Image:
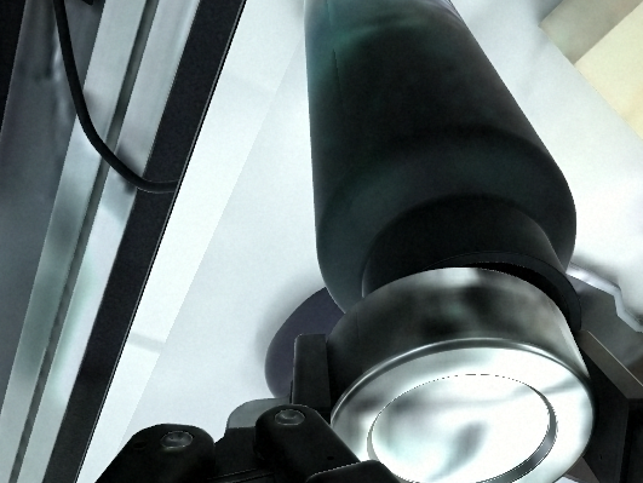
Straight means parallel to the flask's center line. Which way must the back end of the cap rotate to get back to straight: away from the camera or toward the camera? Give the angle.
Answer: Toward the camera, 2°

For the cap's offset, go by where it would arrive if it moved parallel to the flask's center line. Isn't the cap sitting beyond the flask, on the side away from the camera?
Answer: Yes

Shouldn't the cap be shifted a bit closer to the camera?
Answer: Yes

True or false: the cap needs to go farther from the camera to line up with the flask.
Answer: False

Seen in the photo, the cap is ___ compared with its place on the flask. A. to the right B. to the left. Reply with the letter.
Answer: B
